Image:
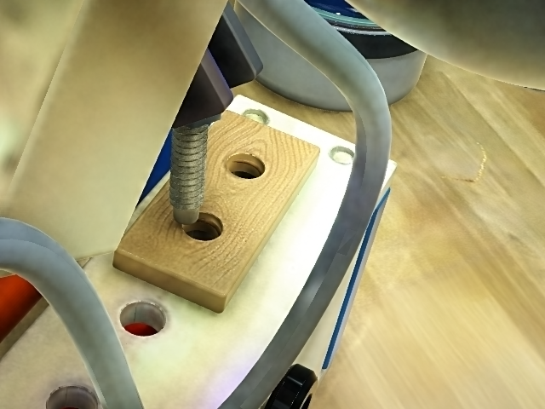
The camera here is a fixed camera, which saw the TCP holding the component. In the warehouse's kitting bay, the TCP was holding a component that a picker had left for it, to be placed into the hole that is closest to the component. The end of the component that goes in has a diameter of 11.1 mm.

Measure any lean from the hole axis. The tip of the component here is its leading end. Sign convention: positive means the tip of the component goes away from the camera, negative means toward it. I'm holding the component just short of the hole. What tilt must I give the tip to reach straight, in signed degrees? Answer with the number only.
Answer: 5
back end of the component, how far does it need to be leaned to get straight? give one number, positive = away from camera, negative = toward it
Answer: -5°
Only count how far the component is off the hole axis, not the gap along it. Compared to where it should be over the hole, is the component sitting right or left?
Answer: left
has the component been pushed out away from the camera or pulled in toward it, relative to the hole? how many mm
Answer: pulled in toward the camera, 0.8 mm
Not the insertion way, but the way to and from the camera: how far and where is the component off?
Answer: 0.8 mm too close to the camera
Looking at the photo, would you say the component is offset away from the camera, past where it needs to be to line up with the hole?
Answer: No
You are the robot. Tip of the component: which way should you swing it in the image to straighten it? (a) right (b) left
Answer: b
